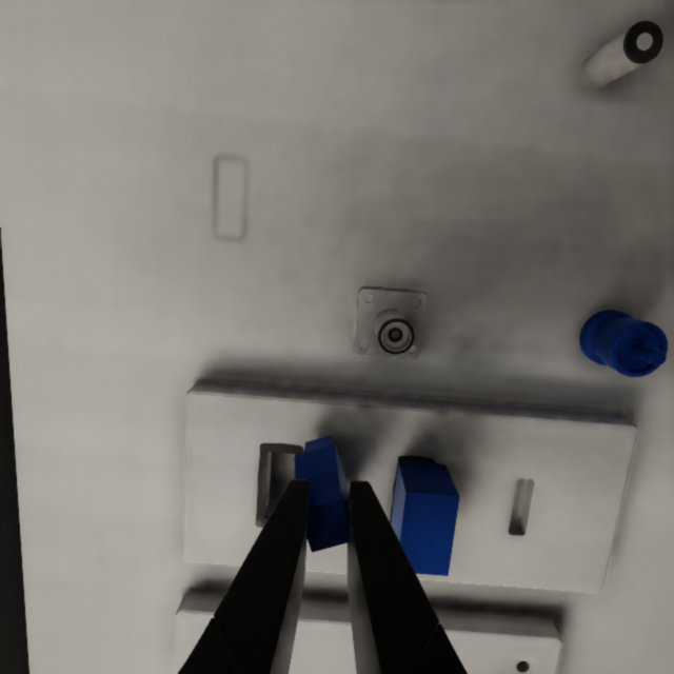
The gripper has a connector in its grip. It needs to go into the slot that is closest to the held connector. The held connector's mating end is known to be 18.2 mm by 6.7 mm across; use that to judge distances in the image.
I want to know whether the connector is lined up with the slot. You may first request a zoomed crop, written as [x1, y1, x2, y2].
[240, 360, 440, 560]
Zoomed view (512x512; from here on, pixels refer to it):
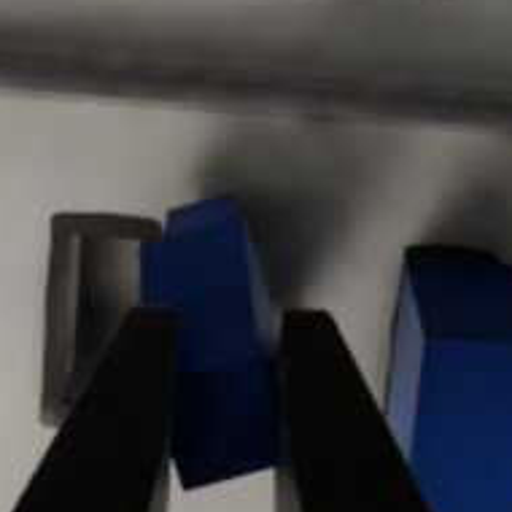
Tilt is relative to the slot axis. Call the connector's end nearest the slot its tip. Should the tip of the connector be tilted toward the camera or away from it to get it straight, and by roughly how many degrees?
Toward the camera, 3°
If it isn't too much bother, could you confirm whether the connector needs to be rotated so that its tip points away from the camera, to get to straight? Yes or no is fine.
No
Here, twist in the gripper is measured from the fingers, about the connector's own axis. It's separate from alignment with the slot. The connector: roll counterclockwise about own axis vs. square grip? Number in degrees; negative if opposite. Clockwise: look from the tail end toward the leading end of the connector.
+19
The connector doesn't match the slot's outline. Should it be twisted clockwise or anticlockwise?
clockwise
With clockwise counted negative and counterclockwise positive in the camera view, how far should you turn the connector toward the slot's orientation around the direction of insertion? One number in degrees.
-21°
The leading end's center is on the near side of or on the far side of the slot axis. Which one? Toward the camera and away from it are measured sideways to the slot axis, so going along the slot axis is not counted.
near side
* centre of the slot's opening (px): x=100, y=323
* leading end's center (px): x=225, y=284
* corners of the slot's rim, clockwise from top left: x=69, y=233, x=142, y=239, x=131, y=410, x=59, y=405
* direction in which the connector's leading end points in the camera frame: [0.00, -0.17, 0.99]
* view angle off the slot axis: 30°
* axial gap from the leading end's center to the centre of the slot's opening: 3 mm
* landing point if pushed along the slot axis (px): x=226, y=269
